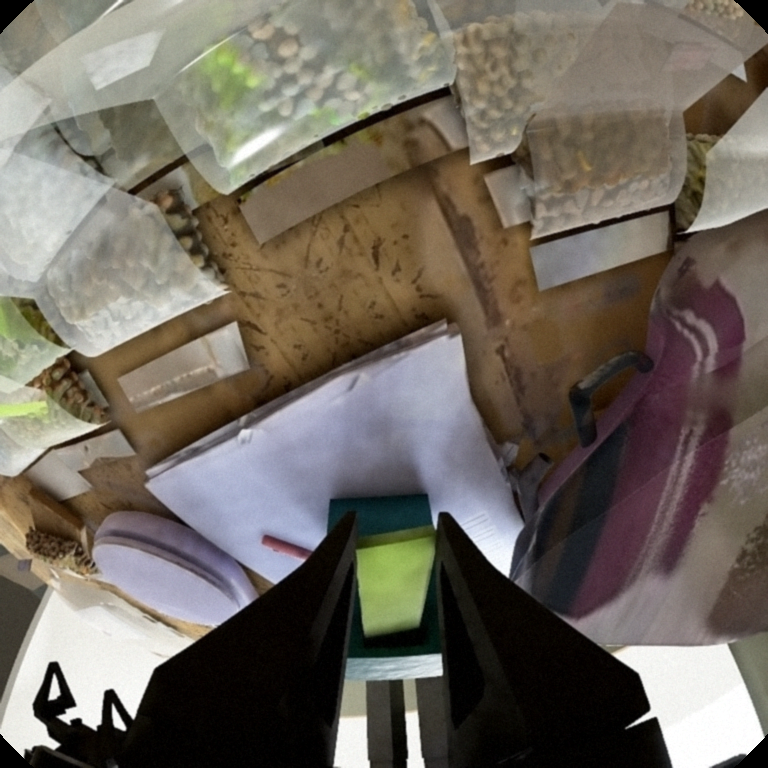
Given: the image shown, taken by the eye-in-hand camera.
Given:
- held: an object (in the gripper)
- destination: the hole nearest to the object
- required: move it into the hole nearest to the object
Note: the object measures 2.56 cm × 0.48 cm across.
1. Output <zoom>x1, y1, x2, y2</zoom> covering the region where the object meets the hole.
<zoom>290, 540, 490, 740</zoom>
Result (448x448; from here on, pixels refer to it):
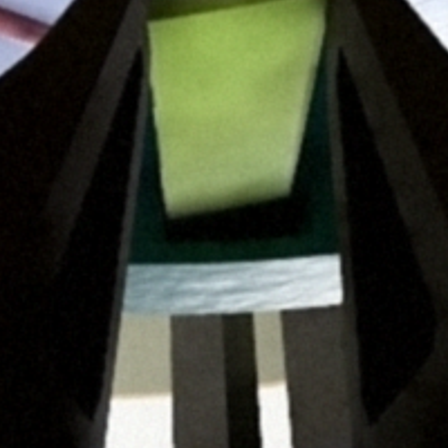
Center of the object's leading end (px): x=226, y=198
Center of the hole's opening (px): x=235, y=218
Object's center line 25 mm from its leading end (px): x=229, y=150
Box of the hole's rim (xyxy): [158, 190, 314, 243]
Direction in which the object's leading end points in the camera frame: [0.00, 0.87, 0.49]
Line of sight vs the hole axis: 19 degrees
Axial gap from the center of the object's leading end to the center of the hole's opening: 0.8 mm
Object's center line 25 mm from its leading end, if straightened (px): x=227, y=152
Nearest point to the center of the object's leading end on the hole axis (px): x=235, y=216
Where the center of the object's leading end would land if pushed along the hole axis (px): x=226, y=199
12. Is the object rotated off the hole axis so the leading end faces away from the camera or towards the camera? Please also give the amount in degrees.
1 degree towards
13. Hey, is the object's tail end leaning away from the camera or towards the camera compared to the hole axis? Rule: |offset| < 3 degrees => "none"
none
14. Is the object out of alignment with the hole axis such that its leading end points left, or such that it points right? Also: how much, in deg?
1 degree left
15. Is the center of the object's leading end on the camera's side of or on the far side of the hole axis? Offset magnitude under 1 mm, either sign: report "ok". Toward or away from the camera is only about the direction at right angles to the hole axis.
Far side
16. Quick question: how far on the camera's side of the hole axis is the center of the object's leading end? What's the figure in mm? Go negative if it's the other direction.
-4.4
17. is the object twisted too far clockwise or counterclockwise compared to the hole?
counterclockwise
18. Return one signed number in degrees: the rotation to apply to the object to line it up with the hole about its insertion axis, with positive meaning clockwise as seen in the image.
10
